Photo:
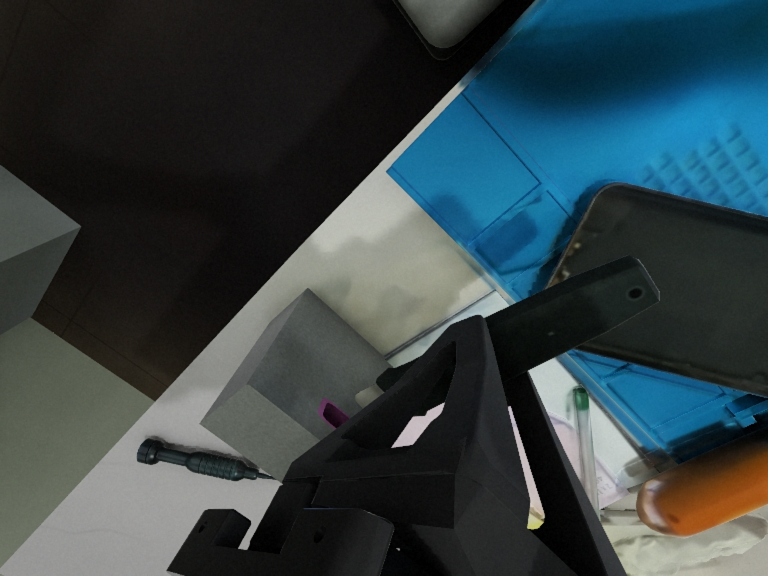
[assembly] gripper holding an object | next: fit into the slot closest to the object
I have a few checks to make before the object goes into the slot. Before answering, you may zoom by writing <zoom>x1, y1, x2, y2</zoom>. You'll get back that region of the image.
<zoom>290, 250, 570, 530</zoom>
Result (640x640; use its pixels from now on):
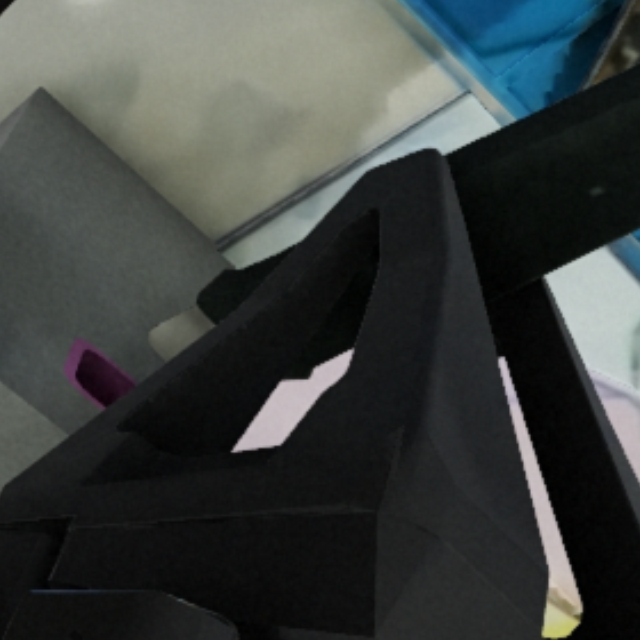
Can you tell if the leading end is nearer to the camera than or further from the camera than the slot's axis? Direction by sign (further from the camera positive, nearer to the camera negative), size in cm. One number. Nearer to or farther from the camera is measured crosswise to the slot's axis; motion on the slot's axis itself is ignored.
-0.19
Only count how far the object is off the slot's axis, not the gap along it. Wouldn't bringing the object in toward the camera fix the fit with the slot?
No
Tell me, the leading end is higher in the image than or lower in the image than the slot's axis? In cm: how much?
0.08 cm higher
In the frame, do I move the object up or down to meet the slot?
down
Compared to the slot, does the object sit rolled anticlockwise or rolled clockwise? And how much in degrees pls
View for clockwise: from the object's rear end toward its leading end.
2° anticlockwise
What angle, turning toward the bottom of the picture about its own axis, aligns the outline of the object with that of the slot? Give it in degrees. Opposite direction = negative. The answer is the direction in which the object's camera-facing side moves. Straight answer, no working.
-2
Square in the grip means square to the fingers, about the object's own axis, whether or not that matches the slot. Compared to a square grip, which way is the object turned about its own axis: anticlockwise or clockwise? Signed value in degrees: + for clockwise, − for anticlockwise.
-1
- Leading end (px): [174, 368]
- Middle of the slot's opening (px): [129, 402]
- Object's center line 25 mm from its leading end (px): [275, 320]
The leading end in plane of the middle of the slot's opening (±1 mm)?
No
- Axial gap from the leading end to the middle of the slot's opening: 1.53 cm
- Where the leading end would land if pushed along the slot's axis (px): [122, 402]
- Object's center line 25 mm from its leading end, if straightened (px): [268, 308]
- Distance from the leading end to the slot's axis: 0.21 cm
